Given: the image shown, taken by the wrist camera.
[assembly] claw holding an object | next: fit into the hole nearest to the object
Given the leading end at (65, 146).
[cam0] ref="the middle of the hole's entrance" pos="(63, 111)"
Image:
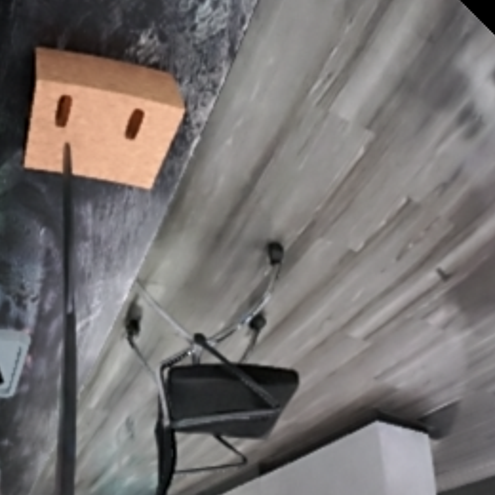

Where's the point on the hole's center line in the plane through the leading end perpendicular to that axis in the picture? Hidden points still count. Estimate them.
(65, 143)
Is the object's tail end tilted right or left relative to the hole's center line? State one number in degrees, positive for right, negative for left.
0
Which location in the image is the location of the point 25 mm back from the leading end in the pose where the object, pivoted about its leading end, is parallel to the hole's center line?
(67, 178)
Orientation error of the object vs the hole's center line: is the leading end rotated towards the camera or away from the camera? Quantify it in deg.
0°
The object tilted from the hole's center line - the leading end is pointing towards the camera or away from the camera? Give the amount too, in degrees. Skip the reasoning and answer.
0°
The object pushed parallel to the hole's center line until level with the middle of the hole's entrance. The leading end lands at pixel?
(63, 114)
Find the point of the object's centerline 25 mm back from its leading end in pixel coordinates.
(67, 179)
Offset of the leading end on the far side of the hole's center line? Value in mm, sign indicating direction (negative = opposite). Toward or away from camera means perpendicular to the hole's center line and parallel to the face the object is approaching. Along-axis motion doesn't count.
2.0
